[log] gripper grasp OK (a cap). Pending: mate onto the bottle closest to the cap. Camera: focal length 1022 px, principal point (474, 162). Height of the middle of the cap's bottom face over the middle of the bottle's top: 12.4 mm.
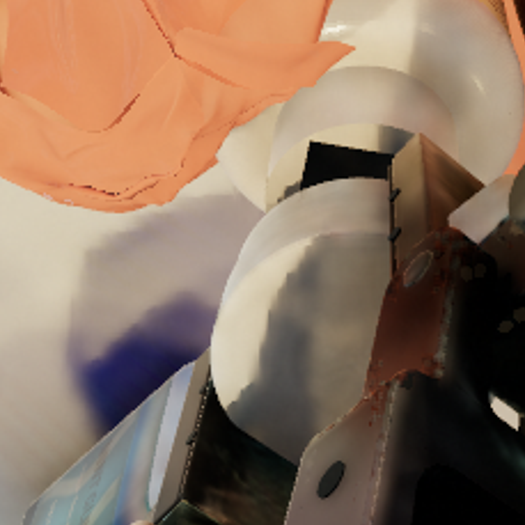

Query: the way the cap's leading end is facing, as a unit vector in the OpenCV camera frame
[-0.09, -0.38, 0.92]
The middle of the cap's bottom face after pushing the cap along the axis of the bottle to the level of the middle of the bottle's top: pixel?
(362, 240)
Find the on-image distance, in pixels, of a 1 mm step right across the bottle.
6.4
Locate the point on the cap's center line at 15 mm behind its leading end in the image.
(359, 348)
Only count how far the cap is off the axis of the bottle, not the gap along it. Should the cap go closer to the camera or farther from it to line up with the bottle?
Closer
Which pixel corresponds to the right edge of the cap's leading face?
(487, 295)
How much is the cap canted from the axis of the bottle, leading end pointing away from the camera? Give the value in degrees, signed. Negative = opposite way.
14.5
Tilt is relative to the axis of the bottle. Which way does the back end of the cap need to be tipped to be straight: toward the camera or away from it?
The back end needs to be tipped away from the camera.
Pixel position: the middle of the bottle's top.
(365, 205)
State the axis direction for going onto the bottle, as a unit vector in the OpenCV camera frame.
[-0.07, -0.60, 0.80]
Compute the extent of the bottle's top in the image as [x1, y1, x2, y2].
[264, 123, 464, 278]
